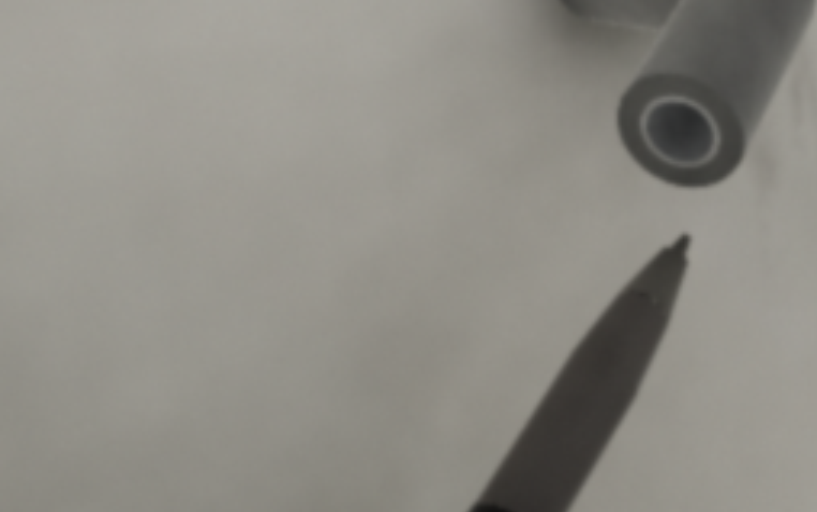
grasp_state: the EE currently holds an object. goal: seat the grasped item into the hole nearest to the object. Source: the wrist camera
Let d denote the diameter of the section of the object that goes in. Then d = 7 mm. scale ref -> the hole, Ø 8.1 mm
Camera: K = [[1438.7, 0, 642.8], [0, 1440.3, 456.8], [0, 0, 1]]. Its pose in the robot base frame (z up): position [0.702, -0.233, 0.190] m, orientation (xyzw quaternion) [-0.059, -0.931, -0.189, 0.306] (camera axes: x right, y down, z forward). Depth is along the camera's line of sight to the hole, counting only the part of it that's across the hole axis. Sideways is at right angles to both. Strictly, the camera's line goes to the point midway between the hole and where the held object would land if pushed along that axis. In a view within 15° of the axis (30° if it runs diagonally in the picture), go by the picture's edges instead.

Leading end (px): (688, 235)
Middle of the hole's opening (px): (679, 132)
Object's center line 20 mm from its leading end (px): (610, 363)
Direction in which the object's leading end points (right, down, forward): [0.46, -0.80, 0.40]
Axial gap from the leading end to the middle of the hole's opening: 2.8 mm
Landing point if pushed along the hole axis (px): (695, 221)

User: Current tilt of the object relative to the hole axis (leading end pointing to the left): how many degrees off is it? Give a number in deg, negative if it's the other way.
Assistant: -3

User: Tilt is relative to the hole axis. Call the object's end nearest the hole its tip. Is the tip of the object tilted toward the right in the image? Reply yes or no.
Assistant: yes

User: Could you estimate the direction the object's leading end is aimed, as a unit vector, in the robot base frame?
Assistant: [-0.77, -0.58, -0.27]

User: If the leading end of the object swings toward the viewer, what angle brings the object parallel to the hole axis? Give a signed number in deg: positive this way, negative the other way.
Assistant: -15

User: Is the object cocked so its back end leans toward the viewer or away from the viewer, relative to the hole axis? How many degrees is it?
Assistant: Away, 15 degrees

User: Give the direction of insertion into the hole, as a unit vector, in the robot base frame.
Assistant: [-0.77, -0.41, -0.49]

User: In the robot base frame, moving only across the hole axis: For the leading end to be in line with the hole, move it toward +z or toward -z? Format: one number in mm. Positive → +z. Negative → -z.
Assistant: 2.6

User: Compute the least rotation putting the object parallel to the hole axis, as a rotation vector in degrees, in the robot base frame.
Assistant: [10, -10, -8]

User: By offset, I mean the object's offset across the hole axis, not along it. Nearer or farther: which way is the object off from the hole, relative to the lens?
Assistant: Farther
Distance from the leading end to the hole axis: 12.6 mm
